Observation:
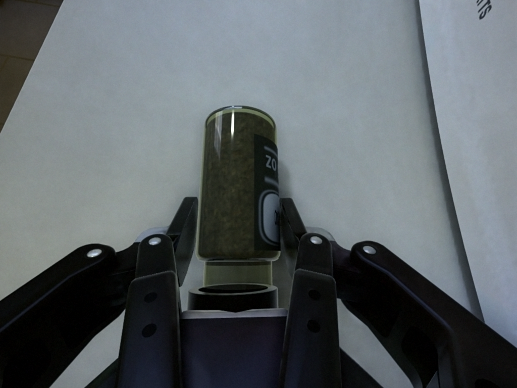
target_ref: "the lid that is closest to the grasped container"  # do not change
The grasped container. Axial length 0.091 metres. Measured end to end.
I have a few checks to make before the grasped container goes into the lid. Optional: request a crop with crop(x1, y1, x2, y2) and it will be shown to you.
crop(120, 70, 360, 310)
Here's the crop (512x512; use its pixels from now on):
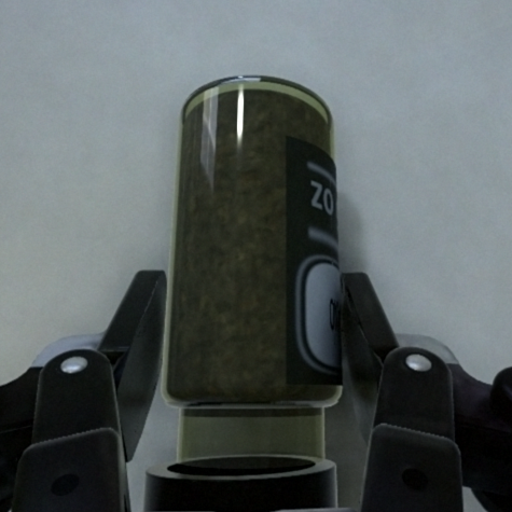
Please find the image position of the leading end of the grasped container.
(251, 458)
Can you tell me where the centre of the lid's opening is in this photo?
(242, 464)
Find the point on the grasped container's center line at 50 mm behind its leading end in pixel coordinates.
(255, 255)
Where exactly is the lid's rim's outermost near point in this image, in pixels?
(241, 476)
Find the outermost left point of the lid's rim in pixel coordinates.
(166, 467)
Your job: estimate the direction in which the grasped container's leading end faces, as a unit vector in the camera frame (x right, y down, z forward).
[0.01, 0.96, -0.26]
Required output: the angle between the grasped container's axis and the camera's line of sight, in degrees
84°
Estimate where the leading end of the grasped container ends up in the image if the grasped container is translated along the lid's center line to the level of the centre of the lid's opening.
(251, 465)
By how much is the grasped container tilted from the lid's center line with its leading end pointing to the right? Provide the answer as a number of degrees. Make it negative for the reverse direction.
-1
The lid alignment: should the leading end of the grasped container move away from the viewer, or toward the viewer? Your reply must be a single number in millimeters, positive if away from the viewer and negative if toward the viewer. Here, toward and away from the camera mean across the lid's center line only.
2
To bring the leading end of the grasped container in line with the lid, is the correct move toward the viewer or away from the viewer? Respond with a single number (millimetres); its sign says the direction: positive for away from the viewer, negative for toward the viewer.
2
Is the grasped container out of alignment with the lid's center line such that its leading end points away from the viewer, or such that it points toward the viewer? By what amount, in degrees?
0°
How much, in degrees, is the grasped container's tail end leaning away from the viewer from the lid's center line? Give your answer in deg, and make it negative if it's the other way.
0
